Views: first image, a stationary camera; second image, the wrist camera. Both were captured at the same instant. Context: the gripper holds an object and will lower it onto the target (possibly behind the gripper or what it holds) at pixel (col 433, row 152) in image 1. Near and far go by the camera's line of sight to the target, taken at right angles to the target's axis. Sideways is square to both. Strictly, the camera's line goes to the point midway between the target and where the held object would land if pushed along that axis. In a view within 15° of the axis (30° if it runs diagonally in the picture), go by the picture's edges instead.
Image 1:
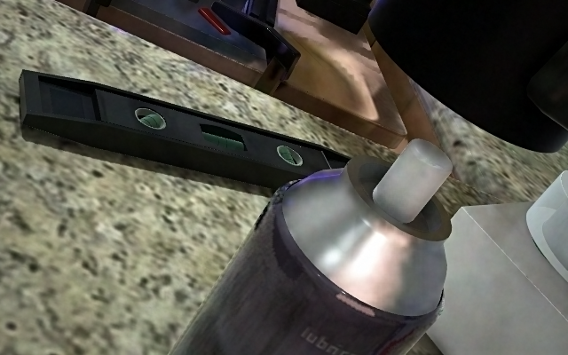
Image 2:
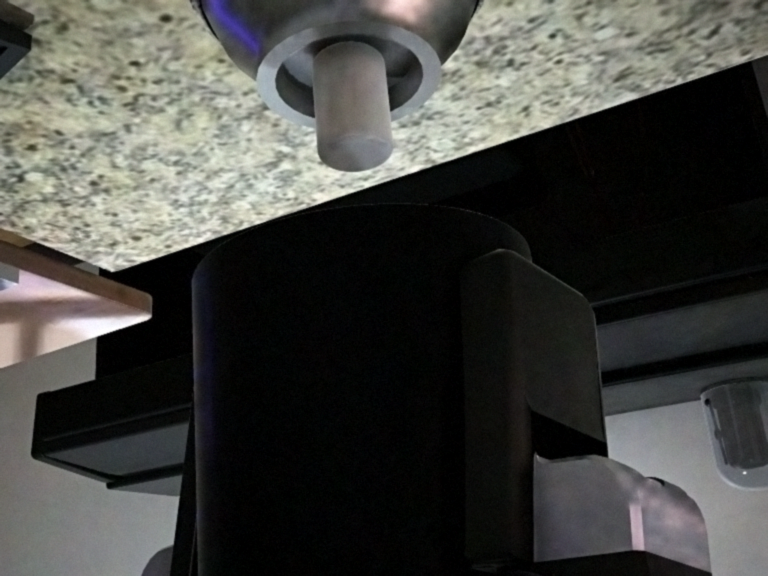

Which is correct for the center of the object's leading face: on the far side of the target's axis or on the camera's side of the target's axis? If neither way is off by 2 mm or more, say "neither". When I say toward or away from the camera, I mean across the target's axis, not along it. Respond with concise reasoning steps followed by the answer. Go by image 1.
Image 1: leading end at (465, 77), target at (433, 152)
Image 2: leading end at (362, 278), target at (356, 156)
Let g be the gap along the axis, d the offset away from image 1's camera, and s the offset to the right in image 1
s ≈ -4.7 mm
In image 1 it looks 17.5 mm out along the axis: 0.94 g + 0.35 d = 17.5
In image 2 it looks -0.7 mm across the axis (right is positive): -1.0 d + 0.07 s = -0.7
Solving: g = 18.5 mm, d = 0.4 mm
Answer: neither
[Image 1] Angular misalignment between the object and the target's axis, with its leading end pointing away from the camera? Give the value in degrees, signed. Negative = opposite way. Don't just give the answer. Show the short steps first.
If it were straight, the object would be seen about 75° from end-on
It's seen about 75° from end-on
Its rear end leans 75 - 75 = 0°
Answer: 0
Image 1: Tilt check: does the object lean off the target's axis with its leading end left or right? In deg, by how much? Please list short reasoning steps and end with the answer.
Leading end at (465, 77)
10 mm back along its center line: (493, 40)
If it were straight, that would be at (493, 40)
The difference has a component of 0.2 px left
At about 4.67 px/mm, that's 0.2 / 4.67 = 0.0 mm
Its rear end leans asin(0.0 / 10) = 0° that way
Answer: 0°
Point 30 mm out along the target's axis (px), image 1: (515, 47)
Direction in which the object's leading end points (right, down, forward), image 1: [-0.48, 0.73, 0.48]
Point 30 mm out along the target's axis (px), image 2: (372, 339)
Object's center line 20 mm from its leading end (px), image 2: (375, 406)
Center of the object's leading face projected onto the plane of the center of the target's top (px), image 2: (353, 171)
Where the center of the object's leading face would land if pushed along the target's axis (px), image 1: (417, 140)
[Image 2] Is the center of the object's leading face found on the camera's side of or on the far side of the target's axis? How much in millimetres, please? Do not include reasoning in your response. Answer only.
4.7 mm to the far side
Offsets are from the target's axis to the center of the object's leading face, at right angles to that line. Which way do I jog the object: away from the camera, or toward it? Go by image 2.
toward
